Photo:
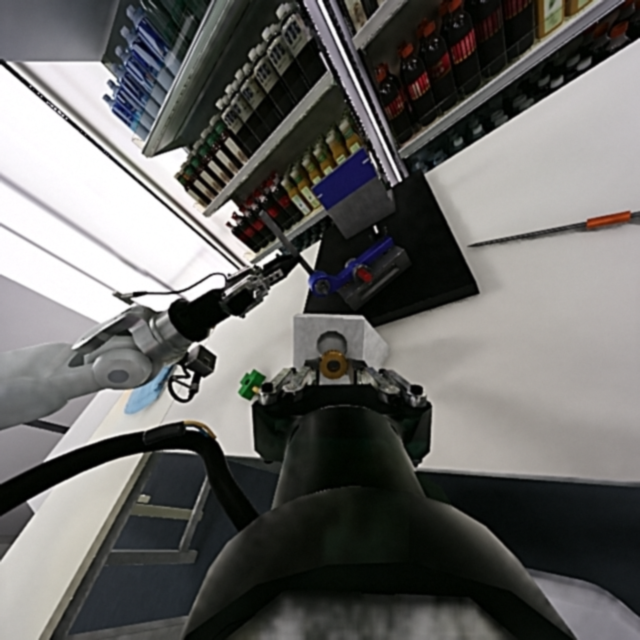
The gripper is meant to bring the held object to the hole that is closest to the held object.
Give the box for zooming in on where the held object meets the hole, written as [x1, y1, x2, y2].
[280, 300, 380, 400]
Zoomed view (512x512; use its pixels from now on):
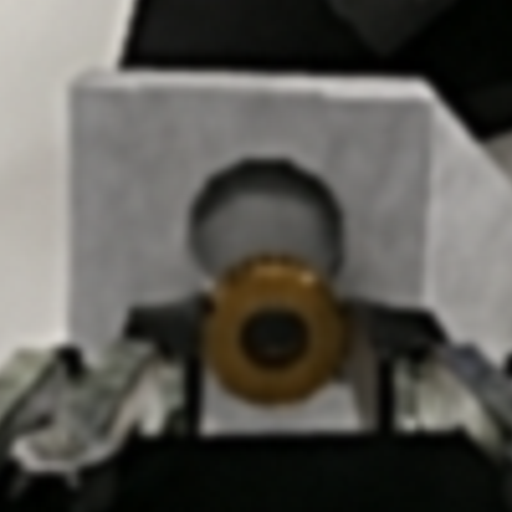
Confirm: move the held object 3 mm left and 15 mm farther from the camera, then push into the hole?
No. That move goes the wrong way. Tilt the held object's back end 4° left, pivoting on its leading end. Shift the held object 3 mm left and 15 mm closer to the camera. Then guide it straight in.
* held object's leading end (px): (271, 319)
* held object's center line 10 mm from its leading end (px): (274, 336)
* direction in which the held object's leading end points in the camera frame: [0.02, -0.13, 0.99]
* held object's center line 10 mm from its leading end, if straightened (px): (270, 336)
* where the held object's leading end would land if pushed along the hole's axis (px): (272, 309)
